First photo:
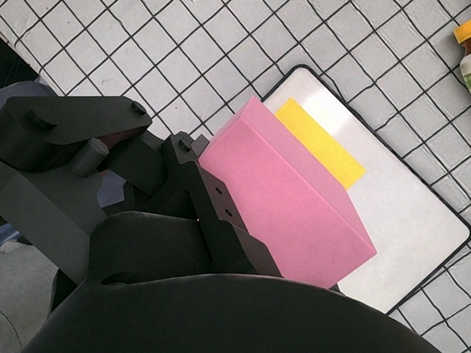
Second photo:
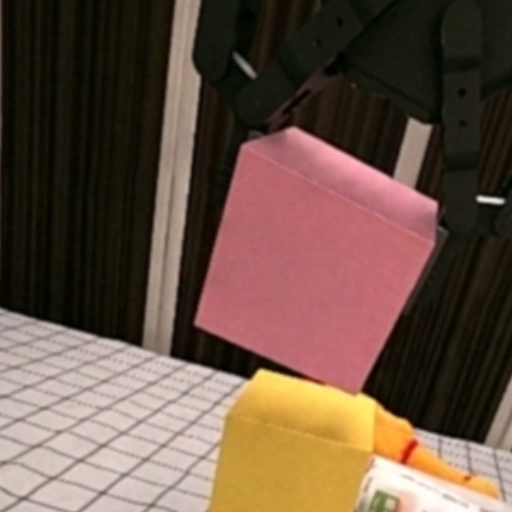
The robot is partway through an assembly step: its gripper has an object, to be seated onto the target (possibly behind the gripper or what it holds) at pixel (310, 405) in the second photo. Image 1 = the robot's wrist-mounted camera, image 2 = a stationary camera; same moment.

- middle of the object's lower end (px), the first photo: [253, 185]
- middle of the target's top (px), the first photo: [291, 171]
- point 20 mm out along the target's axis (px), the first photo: [293, 173]
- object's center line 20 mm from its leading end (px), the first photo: [250, 198]
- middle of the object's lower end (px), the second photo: [297, 327]
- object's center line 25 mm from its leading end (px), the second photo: [316, 279]
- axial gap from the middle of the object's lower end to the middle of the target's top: 44 mm
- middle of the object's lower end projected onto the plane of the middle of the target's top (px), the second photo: [278, 413]
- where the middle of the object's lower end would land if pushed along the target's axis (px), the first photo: [255, 179]
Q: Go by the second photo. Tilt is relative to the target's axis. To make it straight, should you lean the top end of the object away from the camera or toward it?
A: away
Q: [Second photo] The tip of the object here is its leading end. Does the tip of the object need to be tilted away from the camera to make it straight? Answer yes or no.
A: no
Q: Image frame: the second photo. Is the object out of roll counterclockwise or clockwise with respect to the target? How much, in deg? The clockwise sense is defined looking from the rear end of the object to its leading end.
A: 1 deg clockwise
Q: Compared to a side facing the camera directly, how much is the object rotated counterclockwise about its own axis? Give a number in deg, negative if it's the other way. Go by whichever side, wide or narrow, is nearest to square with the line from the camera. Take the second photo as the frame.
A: -4
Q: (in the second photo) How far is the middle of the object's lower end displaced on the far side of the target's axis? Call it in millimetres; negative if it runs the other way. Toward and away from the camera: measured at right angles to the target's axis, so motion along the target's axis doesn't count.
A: -20
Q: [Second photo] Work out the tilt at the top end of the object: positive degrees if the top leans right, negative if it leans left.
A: +8°
